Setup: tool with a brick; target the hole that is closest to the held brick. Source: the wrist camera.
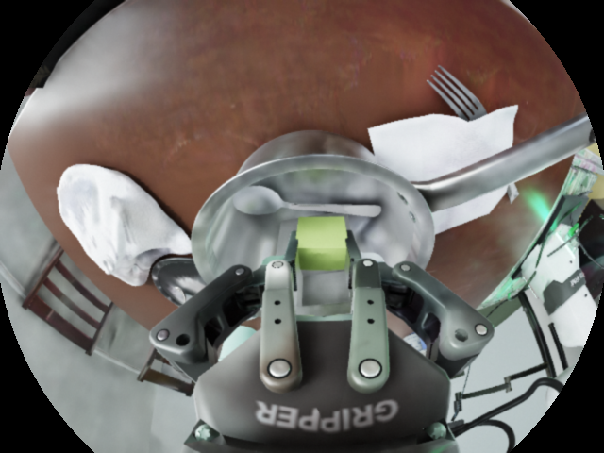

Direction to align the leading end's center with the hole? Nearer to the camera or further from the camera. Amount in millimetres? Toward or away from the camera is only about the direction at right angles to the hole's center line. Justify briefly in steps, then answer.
Leading end at (321, 256), hole at (322, 282)
Gap along the axis ≈ 4.6 mm
Pushed straight in, it lands at (322, 260)
Its miss has a component of 20.5 px further from the camera
Scale that way ≈ 1.13 px/mm
Offset = 20.5 / 1.13 = 18.1 mm
Answer: 18.1 mm nearer
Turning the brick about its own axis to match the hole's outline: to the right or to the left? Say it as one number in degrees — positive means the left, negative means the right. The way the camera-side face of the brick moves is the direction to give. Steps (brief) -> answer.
Across its leading end, its midline runs from (302, 256) to (340, 256)
Matched to the hole, that would run from (302, 257) to (340, 256)
So it's rolled about 1° to the left
Answer: -1
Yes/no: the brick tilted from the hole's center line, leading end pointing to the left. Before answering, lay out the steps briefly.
Leading end at (321, 256)
20 mm back along its center line: (321, 235)
If it were straight, that would be at (316, 237)
The difference has a component of 5.2 px to the right
At about 1.54 px/mm, that's 5.2 / 1.54 = 3.4 mm
Its tail end leans asin(3.4 / 20) = 10° that way, so its leading end points to the left
Answer: yes
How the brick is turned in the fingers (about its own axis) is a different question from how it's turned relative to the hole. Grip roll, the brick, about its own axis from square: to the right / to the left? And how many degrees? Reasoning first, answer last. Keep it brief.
Across its leading end, its midline runs from (302, 256) to (340, 256)
Square in the fingers, that would run from (302, 256) to (340, 256)
So it's rolled about 0°
Answer: 0 degrees
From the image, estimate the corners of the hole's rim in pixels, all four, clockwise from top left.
(298, 265), (345, 259), (350, 301), (296, 306)
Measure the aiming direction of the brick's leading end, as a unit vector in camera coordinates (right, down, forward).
[0.05, 0.80, 0.60]
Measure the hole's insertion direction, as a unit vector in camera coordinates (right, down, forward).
[0.22, 0.74, 0.64]
